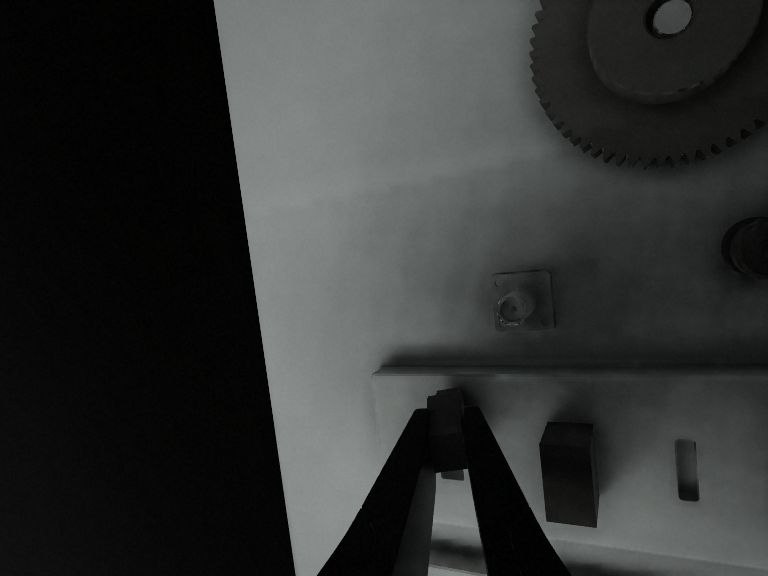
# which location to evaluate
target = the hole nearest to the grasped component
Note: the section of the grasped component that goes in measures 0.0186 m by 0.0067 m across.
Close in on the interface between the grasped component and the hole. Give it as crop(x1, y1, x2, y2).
crop(320, 290, 570, 540)
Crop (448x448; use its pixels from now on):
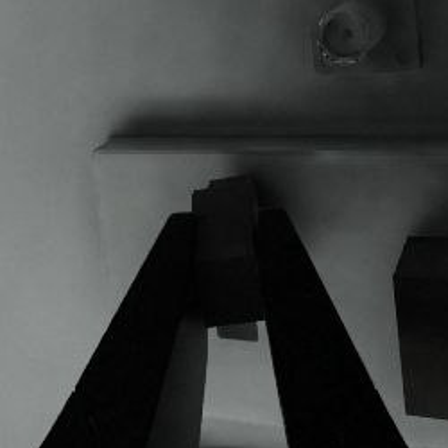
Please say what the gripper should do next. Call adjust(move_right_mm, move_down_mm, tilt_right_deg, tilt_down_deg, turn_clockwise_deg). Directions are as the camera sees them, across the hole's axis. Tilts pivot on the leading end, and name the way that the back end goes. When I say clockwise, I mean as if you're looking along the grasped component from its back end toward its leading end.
adjust(-2.2, 12.0, -14, 3, 6)
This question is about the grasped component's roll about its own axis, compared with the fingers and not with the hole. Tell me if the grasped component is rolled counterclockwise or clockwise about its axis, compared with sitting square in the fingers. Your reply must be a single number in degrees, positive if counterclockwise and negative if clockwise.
+6
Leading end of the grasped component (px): (240, 230)
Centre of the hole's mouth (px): (232, 286)
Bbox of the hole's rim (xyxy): [205, 232, 258, 342]
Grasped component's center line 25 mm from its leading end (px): (230, 289)
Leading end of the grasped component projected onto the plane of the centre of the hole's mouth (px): (245, 223)
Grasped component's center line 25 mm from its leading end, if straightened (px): (188, 291)
